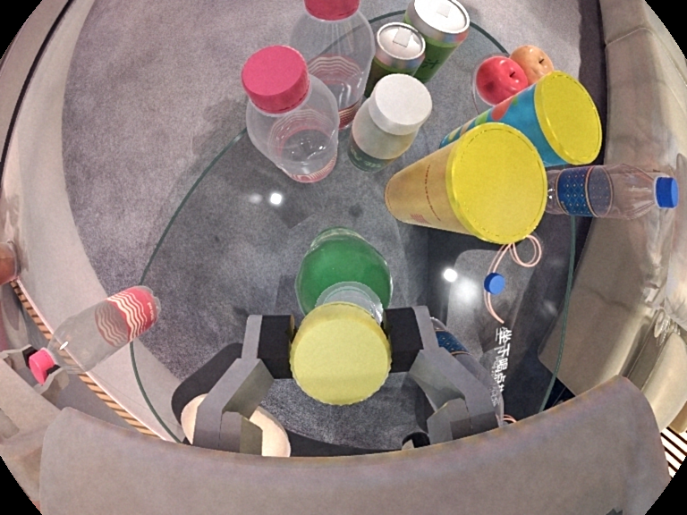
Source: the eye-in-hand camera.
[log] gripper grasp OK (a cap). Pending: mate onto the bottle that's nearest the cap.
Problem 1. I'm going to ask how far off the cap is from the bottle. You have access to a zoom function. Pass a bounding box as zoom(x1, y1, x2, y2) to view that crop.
zoom(250, 260, 400, 410)
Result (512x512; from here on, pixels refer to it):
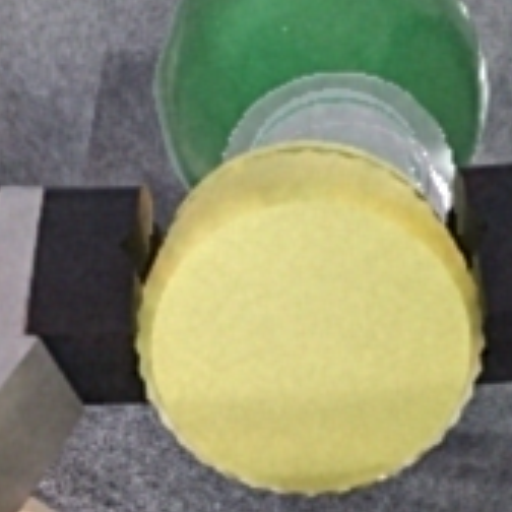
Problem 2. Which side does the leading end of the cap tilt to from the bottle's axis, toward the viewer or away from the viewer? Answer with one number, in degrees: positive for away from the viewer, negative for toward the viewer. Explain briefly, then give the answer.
If it were straight, the cap would be seen about 28° from end-on
It's seen about 18° from end-on
Its rear end leans 28 - 18 = 10° toward the viewer, so its leading end points away from the viewer
Answer: 10
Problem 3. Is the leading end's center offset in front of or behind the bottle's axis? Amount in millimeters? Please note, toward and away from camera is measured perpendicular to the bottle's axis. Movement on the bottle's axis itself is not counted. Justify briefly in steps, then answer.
Leading end at (306, 286), bottle at (345, 239)
Gap along the axis ≈ 17.2 mm
Pushed straight on, it lands at (302, 220)
Its miss has a component of 23.9 px toward the viewer
Scale that way ≈ 7.4 px/mm
Offset = 23.9 / 7.4 = 3.2 mm
Answer: in front, 3.2 mm
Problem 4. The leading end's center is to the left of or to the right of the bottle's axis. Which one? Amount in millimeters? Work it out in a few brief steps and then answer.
Leading end at (306, 286), bottle at (345, 239)
Gap along the axis ≈ 17.2 mm
Pushed straight on, it lands at (302, 220)
Its miss has a component of 40.7 px to the left
Scale that way ≈ 8.23 px/mm
Offset = 40.7 / 8.23 = 4.9 mm
Answer: left, 4.9 mm
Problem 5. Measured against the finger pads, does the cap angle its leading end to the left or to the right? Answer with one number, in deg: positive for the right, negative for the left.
0
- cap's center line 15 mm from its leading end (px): (310, 337)
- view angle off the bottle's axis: 25°
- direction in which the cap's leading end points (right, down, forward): [-0.03, 0.00, 1.00]
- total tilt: 10°
